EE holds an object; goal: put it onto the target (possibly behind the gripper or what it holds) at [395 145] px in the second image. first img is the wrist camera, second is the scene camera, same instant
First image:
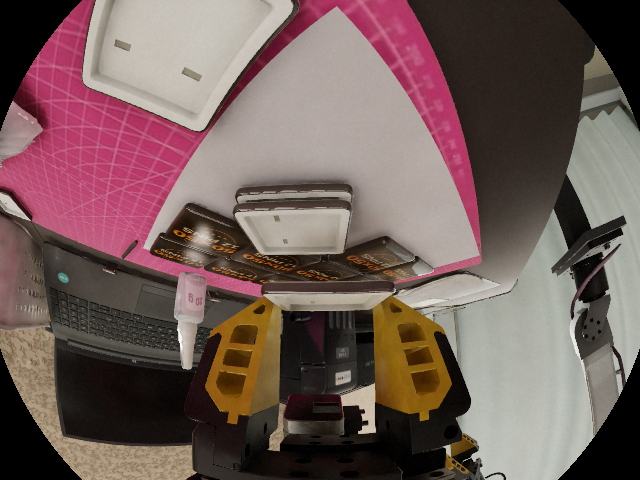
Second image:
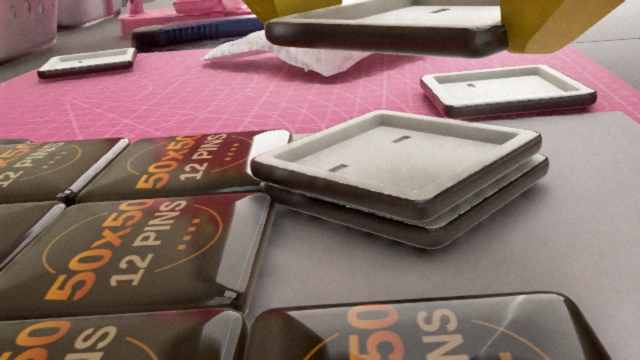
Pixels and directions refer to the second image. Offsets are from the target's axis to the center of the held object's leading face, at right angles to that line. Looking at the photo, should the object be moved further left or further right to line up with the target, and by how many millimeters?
Further left, 9.8 mm
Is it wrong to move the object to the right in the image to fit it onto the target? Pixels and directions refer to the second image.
Yes
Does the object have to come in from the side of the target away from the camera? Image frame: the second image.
No
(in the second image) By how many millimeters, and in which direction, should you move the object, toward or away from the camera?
11.5 mm away from the camera
